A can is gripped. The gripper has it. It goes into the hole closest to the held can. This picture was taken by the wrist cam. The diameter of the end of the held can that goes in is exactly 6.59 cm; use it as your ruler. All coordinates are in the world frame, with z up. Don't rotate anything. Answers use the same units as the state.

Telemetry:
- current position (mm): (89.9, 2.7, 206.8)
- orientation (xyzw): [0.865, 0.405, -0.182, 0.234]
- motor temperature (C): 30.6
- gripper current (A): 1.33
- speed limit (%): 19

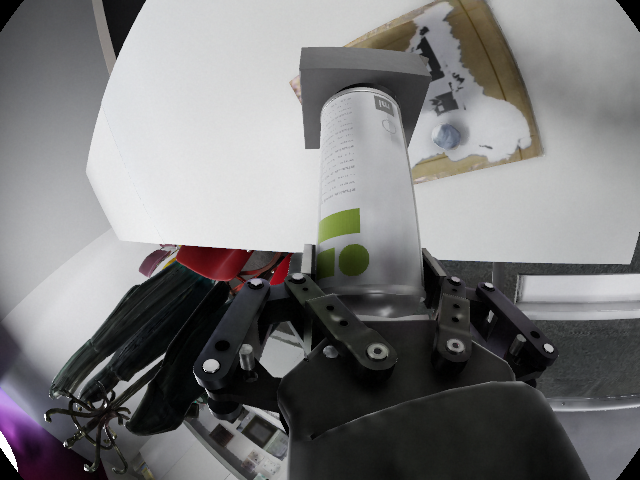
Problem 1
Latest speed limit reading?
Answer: 19%
